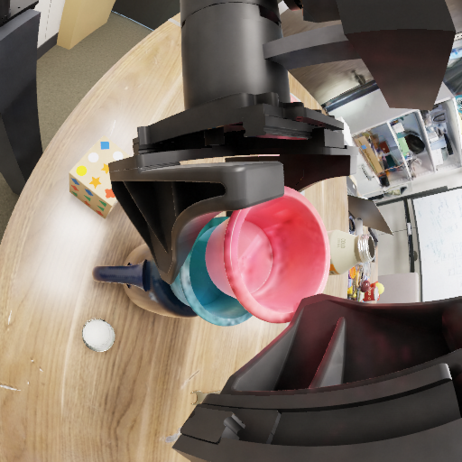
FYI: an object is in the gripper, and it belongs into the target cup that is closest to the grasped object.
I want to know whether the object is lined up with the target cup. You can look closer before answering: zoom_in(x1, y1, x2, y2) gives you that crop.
zoom_in(140, 140, 320, 320)
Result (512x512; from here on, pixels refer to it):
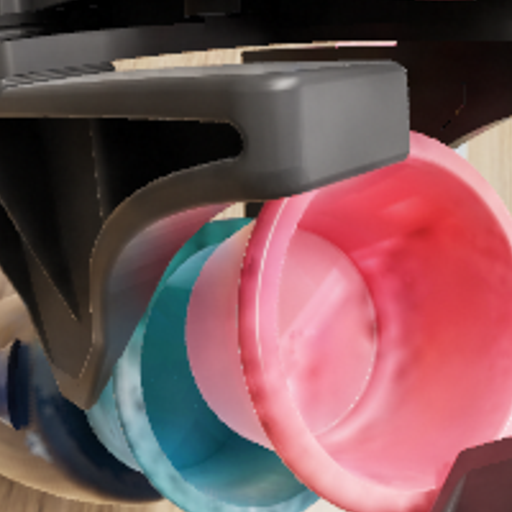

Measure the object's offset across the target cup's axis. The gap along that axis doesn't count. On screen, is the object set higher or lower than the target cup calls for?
higher

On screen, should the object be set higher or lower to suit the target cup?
lower

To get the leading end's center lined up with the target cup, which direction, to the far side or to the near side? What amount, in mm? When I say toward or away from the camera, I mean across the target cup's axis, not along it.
Near side, 3 mm

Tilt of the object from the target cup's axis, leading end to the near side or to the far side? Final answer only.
Far side

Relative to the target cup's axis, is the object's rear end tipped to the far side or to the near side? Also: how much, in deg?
Near side, 9 deg

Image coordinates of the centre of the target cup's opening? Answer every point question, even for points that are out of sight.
(262, 371)

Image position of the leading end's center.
(288, 333)

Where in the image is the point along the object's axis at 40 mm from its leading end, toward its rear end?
(401, 322)

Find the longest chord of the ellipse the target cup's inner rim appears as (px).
268 px

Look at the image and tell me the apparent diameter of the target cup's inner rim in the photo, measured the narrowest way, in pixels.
214 px

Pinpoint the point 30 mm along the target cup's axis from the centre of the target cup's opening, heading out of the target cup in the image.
(353, 365)

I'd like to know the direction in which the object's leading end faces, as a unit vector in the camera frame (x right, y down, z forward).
[-0.48, 0.14, 0.87]

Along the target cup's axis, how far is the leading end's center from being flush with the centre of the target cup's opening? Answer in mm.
7 mm

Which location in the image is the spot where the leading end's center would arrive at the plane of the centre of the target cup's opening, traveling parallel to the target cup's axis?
(269, 335)
